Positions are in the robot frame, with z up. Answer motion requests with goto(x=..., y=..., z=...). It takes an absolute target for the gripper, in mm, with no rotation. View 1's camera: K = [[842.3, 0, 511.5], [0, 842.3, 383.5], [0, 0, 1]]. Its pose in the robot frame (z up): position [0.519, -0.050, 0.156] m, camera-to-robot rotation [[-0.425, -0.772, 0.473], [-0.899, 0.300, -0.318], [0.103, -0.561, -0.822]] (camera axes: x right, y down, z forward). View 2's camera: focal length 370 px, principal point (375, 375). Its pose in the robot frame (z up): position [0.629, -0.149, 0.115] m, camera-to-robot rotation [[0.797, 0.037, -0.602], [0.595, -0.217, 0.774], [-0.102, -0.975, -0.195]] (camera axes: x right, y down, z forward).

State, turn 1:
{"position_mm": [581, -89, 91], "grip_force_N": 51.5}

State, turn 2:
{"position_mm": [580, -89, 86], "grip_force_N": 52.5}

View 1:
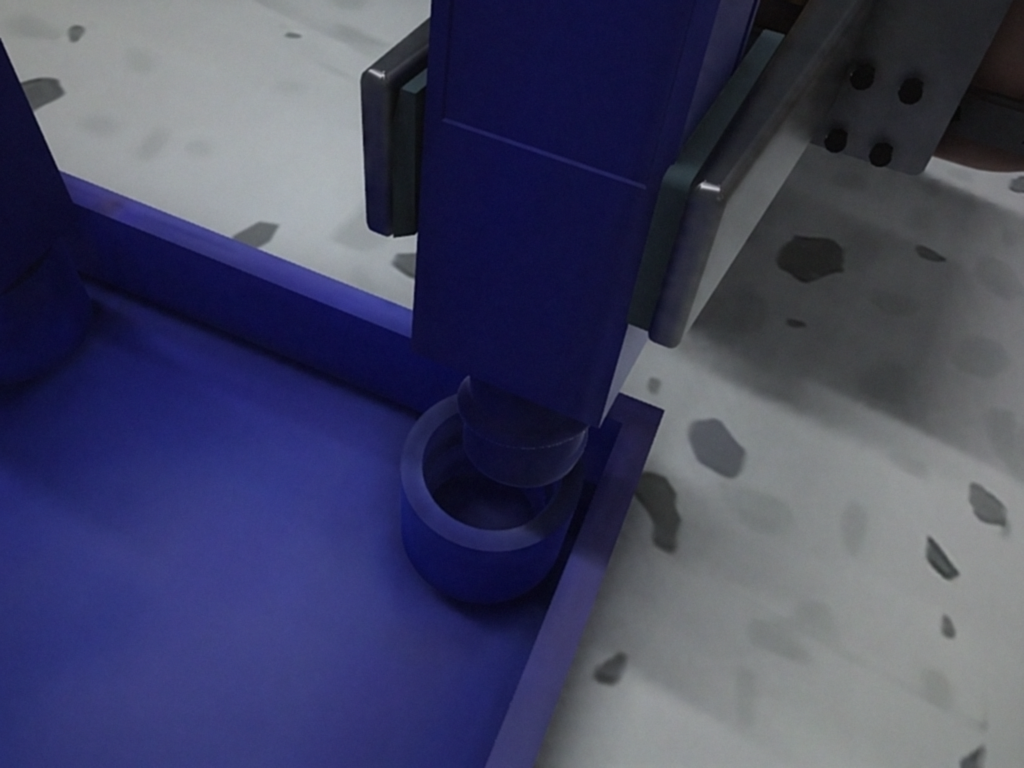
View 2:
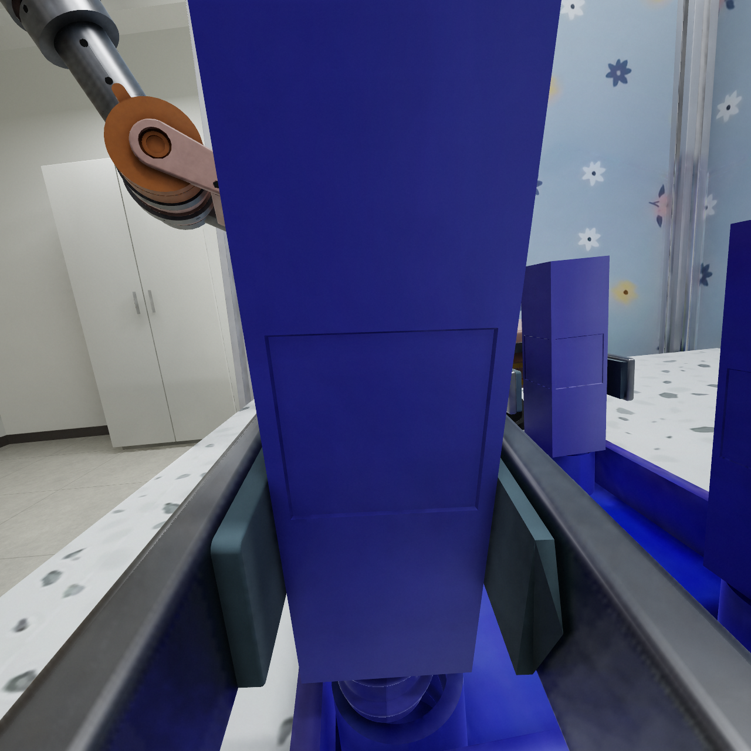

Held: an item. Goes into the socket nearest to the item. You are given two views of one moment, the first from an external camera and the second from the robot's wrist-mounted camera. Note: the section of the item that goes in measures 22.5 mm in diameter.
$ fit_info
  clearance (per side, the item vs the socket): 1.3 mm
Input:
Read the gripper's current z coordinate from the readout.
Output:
86
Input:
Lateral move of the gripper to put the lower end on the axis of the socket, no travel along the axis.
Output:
goto(x=580, y=-84, z=86)
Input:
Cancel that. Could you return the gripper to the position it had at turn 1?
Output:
goto(x=581, y=-89, z=91)
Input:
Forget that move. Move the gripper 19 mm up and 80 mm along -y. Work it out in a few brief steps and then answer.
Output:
Now at [580, -89, 86]
Move by [0, -80, 19]
x: 580 + 0 = 580
y: -89 - 80 = -169
z: 86 + 19 = 105
=> goto(x=580, y=-169, z=105)
